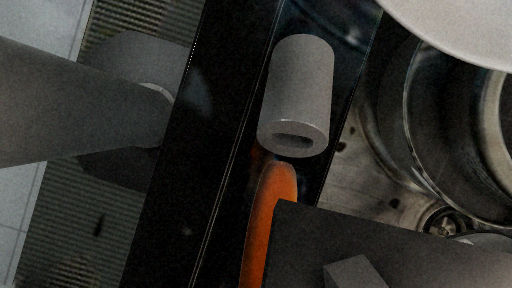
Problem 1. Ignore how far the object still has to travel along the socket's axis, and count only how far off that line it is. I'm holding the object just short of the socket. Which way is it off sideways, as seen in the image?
Left.

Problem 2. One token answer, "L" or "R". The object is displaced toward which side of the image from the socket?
L

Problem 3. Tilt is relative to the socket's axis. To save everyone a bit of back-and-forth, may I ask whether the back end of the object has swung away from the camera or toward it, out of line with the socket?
Away

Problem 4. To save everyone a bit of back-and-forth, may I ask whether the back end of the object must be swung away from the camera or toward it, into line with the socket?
Toward
